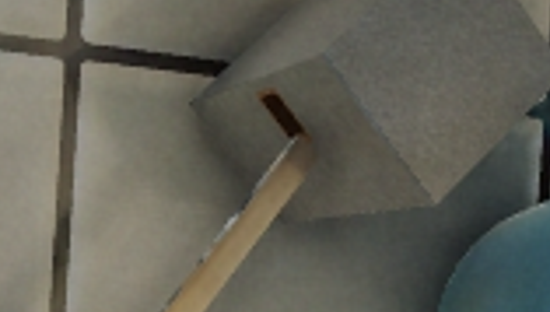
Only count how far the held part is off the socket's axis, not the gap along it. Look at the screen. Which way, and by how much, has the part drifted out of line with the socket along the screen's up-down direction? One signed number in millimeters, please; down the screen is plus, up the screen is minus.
+6.6 mm

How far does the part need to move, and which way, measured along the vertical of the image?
6.6 mm toward the top

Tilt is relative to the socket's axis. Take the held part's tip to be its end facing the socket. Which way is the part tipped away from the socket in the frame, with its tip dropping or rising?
rising

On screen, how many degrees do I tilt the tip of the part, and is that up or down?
8°, down
